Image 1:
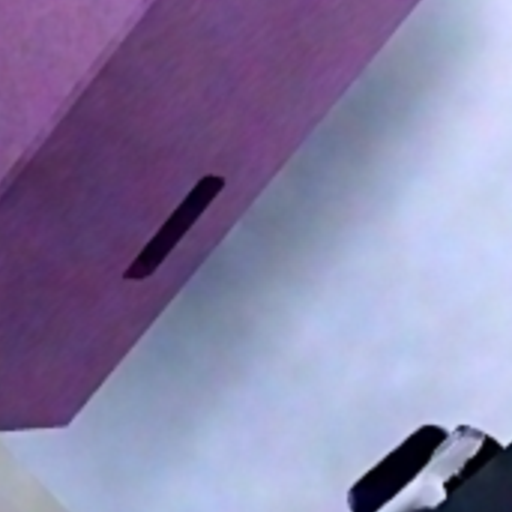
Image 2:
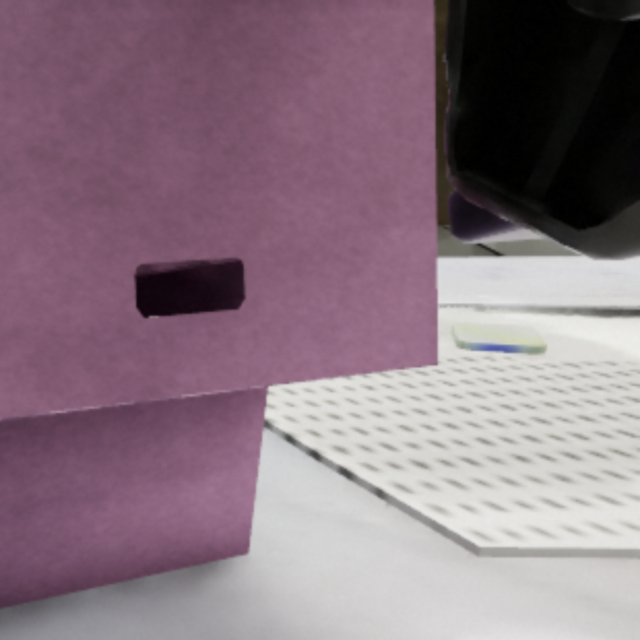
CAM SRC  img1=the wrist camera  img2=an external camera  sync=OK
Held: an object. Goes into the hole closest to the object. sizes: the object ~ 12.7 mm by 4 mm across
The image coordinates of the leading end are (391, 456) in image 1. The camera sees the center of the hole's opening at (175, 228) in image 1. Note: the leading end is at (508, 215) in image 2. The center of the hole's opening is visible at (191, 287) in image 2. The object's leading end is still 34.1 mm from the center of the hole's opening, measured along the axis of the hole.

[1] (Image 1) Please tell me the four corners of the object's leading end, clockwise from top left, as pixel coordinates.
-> (337, 494), (428, 415), (446, 418), (356, 495)
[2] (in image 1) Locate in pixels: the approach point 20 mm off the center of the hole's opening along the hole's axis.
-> (302, 362)
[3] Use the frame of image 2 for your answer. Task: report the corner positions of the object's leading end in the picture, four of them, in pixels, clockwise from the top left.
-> (432, 193), (575, 184), (581, 237), (438, 248)
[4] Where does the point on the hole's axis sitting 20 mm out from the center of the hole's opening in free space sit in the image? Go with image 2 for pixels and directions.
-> (341, 267)
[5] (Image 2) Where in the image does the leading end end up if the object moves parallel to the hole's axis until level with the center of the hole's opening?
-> (195, 266)
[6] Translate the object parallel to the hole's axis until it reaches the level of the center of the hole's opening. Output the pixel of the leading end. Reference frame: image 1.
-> (168, 221)
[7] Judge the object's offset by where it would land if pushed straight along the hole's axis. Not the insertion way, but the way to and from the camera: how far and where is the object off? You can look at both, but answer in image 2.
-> 0.9 mm too far from the camera
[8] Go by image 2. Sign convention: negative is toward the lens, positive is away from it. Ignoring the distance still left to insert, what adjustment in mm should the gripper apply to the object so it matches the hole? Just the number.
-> -0.9
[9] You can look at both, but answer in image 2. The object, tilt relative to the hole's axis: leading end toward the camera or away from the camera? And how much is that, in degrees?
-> 7 degrees away
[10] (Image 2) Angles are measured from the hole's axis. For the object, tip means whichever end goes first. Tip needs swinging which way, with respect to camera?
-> Toward the camera.
